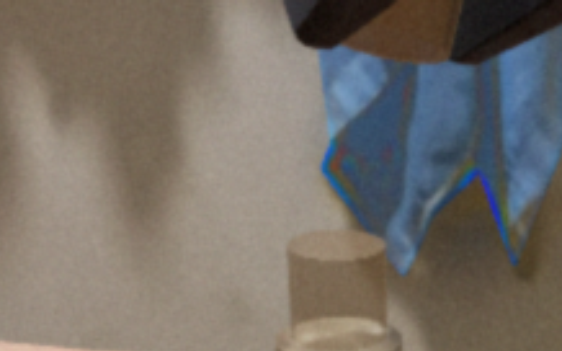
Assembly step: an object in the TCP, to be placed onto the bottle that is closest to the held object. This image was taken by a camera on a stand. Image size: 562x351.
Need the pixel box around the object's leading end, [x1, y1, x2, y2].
[309, 15, 448, 64]
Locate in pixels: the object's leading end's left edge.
(308, 22)
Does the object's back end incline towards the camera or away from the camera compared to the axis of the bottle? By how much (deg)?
2.2° towards
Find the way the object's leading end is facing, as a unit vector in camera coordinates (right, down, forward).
[-0.26, 0.86, 0.44]
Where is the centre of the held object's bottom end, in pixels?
(379, 39)
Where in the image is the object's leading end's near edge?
(380, 58)
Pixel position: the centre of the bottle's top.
(336, 244)
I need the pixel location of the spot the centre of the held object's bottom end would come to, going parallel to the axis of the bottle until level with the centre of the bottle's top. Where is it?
(384, 269)
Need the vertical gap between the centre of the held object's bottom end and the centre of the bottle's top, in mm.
24
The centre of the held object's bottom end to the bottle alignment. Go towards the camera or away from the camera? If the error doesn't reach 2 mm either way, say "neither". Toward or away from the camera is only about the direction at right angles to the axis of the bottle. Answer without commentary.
Away
